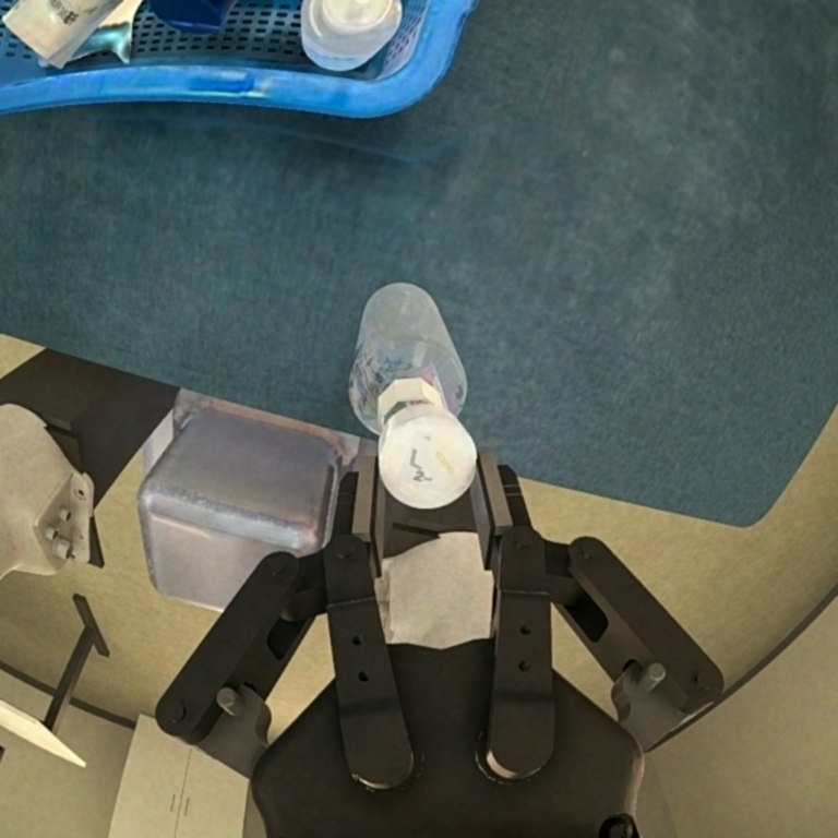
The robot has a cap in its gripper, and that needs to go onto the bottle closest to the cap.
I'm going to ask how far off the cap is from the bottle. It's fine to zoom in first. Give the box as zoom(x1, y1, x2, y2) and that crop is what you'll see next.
zoom(340, 370, 480, 510)
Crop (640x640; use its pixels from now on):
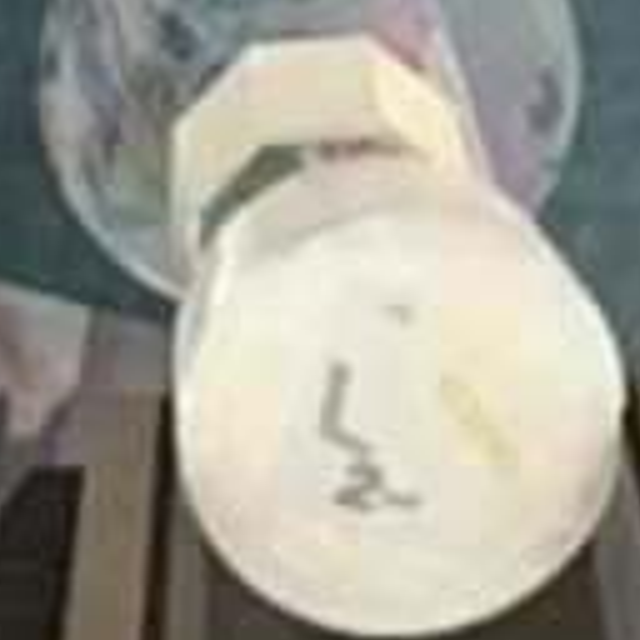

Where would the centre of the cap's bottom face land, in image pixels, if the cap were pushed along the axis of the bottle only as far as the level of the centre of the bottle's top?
x=368, y=296

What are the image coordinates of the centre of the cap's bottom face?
x=374, y=348

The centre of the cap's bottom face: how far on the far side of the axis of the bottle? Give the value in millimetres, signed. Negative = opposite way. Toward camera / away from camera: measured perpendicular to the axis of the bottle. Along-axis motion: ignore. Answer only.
4

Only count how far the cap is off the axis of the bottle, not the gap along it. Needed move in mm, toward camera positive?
4 mm

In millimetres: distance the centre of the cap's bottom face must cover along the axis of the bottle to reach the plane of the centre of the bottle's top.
8 mm

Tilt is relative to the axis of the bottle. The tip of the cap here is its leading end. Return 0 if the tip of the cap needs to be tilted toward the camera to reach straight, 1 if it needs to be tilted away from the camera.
0

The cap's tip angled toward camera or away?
away

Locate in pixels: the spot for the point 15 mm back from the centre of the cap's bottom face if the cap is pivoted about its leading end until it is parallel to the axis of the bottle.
x=388, y=454

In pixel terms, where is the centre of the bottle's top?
x=330, y=261

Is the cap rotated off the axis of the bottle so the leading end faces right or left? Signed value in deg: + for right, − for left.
-4

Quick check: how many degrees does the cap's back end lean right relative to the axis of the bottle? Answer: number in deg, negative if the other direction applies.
4

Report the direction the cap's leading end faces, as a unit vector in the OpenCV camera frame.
[-0.10, -0.24, 0.97]
